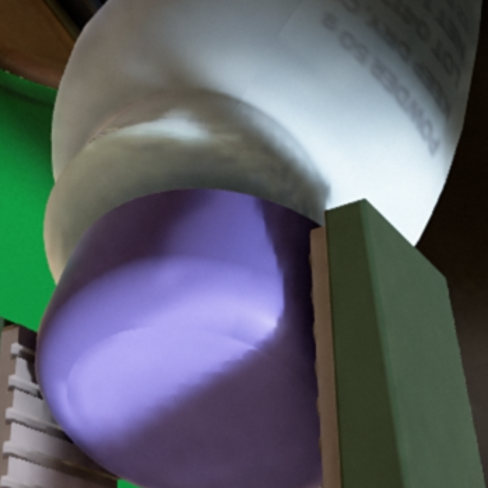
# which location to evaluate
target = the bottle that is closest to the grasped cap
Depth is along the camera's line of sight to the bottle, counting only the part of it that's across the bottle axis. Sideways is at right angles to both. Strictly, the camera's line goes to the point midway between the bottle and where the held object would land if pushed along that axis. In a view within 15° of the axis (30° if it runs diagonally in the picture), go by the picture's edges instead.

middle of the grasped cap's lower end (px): (224, 318)
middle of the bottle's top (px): (174, 259)
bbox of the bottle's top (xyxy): [43, 125, 312, 376]
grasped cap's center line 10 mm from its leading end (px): (208, 375)
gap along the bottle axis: 7.3 mm
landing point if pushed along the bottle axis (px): (237, 290)
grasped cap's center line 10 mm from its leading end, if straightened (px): (203, 360)
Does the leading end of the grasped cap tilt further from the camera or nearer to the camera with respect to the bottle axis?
nearer
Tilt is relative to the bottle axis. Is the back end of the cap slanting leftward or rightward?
It slants rightward.
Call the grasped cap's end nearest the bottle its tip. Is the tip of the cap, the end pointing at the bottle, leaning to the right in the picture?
No
